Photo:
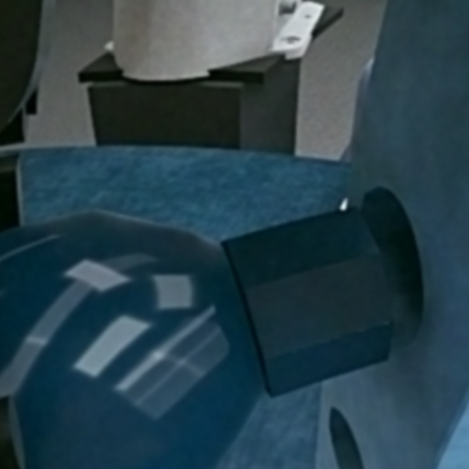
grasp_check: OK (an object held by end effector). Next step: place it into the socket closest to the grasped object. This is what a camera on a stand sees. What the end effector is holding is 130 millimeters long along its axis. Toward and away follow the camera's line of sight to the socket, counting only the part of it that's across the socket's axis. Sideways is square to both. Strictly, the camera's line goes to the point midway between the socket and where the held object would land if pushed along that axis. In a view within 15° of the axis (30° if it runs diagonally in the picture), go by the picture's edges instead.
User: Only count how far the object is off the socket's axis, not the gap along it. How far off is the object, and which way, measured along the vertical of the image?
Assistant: 1.2 mm toward the bottom
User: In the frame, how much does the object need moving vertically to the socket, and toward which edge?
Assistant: 1.2 mm, toward the top edge
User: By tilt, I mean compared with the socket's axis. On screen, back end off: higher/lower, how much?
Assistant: Lower, 3.3°
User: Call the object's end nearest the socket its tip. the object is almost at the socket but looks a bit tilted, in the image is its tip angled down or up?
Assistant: its tip is angled up.
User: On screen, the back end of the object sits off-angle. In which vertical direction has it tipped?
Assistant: Down
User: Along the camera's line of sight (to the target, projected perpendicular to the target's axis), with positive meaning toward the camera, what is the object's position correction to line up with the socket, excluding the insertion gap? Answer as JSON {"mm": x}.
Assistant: {"mm": -1.7}
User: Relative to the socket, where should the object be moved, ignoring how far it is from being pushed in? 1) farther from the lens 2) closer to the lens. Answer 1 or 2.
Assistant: 1
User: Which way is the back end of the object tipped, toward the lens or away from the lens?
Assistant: Away from the lens
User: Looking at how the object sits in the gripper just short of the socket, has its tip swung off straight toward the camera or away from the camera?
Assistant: Its tip has swung 3.4° toward the camera.
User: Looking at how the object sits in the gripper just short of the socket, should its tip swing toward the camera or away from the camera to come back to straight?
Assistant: Its tip should swing 3.4° away from the camera.
